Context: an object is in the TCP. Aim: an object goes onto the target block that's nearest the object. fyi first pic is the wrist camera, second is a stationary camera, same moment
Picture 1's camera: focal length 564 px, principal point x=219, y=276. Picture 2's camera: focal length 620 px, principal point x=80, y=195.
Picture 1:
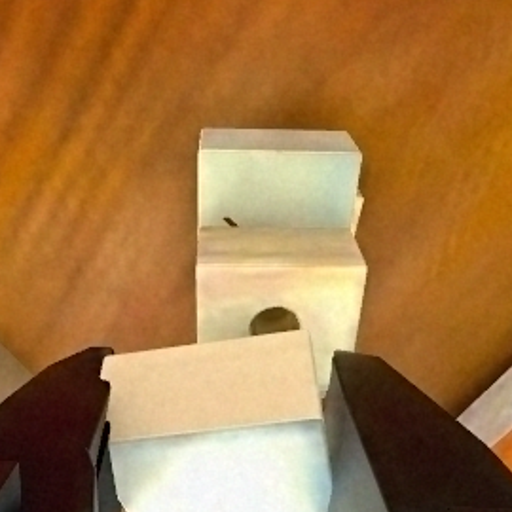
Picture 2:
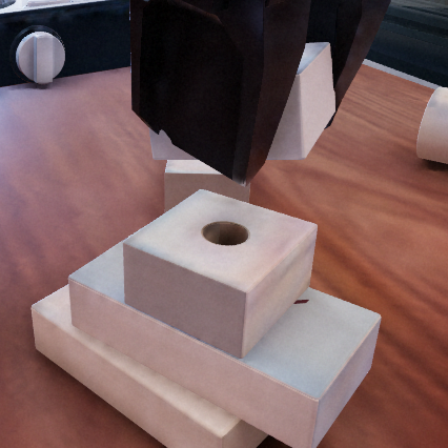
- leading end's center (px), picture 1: x=224, y=402
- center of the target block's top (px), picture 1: x=277, y=332
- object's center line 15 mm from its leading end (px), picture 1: x=223, y=489
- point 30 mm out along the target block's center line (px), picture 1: x=294, y=457
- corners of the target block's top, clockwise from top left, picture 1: x=195, y=264, x=369, y=266, x=348, y=391, x=196, y=389
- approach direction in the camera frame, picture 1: [0.01, -0.51, 0.86]
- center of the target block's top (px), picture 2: x=220, y=232
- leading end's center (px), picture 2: x=247, y=135
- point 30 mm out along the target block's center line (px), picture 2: x=228, y=93
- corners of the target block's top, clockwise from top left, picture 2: x=120, y=241, x=200, y=187, x=319, y=223, x=247, y=292
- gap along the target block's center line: 0.018 m
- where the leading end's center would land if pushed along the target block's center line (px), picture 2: x=241, y=212
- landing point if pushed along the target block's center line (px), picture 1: x=223, y=335

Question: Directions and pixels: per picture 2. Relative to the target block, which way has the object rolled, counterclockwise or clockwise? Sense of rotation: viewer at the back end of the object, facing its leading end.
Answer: counterclockwise

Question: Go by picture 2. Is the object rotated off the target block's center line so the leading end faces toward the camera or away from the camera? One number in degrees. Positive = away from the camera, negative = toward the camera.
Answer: -5

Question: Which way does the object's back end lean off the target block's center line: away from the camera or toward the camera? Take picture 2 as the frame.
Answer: away

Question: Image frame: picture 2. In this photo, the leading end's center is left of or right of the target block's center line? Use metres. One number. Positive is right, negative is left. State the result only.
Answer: 0.004

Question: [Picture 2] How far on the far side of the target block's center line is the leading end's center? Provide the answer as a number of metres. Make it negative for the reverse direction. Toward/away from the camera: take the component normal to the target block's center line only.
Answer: 0.009

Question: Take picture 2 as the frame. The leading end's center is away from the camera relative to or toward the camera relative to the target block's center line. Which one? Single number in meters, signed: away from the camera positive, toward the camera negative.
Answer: 0.009
